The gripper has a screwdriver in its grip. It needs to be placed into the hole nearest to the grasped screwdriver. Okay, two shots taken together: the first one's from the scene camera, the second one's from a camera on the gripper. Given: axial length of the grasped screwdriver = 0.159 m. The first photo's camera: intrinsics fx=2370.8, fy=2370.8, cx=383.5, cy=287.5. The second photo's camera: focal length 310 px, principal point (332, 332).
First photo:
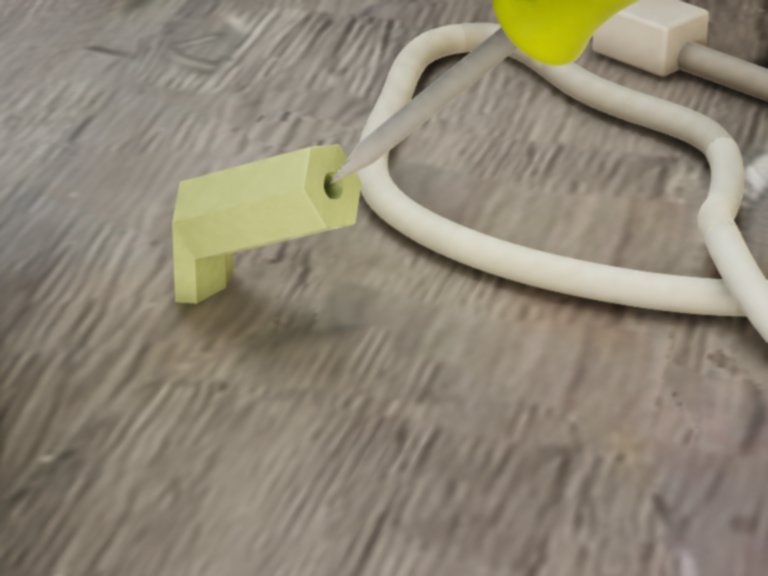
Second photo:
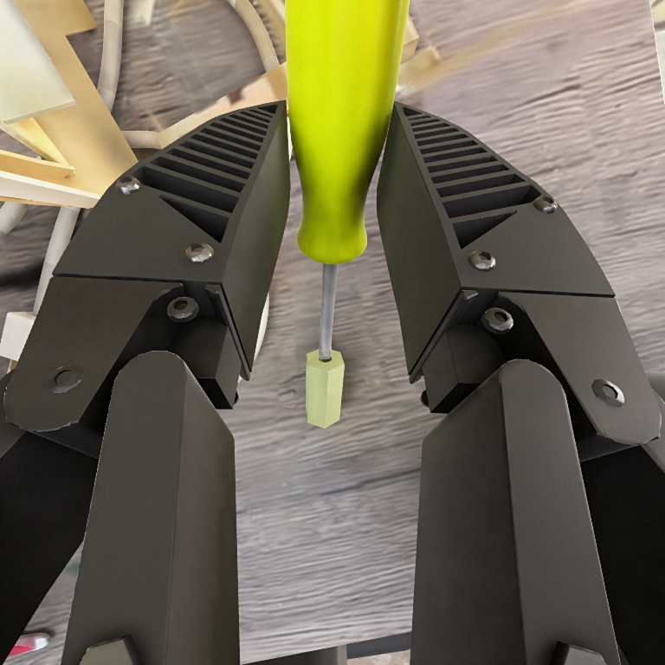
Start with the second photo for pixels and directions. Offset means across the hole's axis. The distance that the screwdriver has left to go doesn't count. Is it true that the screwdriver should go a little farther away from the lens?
Yes

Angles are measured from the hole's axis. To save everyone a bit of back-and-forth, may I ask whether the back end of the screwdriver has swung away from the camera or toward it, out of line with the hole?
Toward

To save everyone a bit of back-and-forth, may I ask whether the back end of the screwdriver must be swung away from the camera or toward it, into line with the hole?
Away

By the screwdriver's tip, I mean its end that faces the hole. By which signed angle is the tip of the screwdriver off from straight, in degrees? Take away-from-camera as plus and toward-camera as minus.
+19°
